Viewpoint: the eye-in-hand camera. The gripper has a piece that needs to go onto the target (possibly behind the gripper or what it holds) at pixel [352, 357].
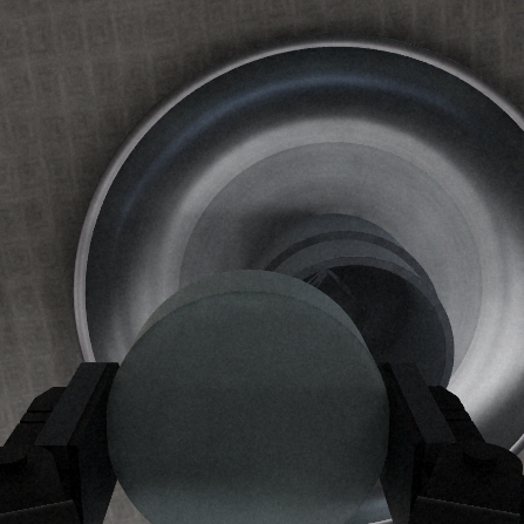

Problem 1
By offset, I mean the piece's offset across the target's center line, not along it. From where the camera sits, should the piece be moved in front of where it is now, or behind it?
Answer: in front
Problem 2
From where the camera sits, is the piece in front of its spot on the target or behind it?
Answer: behind
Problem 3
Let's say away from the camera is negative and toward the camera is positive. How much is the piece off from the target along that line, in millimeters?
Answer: -1 mm
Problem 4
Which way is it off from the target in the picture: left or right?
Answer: Left
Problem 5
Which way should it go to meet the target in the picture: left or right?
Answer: Right
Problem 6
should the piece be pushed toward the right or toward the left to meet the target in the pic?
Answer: toward the right
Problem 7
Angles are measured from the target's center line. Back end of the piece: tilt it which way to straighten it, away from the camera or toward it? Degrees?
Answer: Away from the camera, 1.6°
